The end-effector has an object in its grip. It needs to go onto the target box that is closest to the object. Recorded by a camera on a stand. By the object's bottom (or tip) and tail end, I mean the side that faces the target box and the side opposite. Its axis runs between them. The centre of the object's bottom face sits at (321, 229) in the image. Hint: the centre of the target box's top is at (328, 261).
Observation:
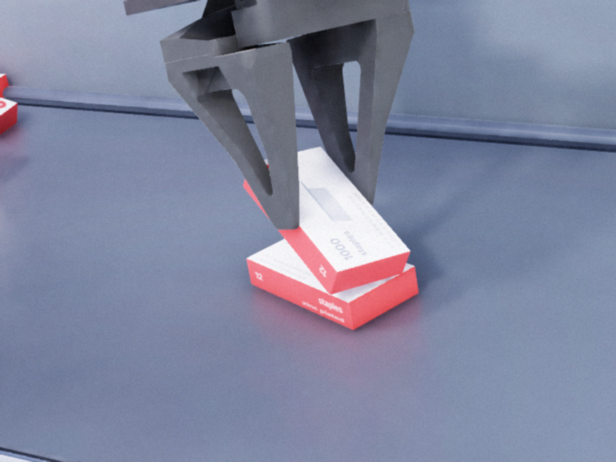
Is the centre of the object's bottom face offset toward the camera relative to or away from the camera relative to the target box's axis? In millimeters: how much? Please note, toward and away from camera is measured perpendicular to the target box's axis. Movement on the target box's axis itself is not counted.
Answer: Toward, 4.4 mm
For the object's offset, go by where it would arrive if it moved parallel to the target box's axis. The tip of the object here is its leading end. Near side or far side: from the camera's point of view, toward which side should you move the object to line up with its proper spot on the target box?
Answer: Far side
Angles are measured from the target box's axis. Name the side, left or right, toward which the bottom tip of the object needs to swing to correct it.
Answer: right
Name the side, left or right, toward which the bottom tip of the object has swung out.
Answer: left
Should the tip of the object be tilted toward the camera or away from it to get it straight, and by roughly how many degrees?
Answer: Toward the camera, 17.3°
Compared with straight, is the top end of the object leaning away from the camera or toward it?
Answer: Toward
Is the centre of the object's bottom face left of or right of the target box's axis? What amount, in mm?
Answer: Left, 0.6 mm
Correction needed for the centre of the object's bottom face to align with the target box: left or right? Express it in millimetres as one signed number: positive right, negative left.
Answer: 0.6
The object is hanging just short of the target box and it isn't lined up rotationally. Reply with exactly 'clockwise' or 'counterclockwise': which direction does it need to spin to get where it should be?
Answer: counterclockwise
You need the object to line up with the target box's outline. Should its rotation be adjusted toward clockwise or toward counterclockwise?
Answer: It should be adjusted toward counterclockwise.
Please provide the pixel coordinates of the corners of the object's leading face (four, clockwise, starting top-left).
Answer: (242, 186), (314, 169), (402, 274), (329, 295)
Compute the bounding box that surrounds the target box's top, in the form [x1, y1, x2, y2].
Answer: [244, 223, 416, 303]
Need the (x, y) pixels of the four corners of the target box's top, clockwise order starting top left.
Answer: (244, 257), (310, 223), (416, 265), (348, 303)
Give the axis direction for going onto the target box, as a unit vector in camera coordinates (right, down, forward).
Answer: [0.16, 0.89, 0.44]
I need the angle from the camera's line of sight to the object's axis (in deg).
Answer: 49.9°
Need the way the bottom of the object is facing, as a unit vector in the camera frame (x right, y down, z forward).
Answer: [-0.22, 0.73, 0.65]
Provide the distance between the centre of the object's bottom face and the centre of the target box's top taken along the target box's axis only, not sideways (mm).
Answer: 17.2 mm
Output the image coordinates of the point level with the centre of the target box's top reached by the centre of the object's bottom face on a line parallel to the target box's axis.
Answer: (327, 266)
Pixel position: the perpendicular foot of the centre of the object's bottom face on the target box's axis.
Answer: (322, 224)
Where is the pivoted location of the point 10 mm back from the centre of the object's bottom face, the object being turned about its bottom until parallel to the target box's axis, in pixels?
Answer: (317, 207)
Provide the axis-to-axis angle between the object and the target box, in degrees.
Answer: 26.3°
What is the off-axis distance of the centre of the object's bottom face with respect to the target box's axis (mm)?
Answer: 4.4 mm
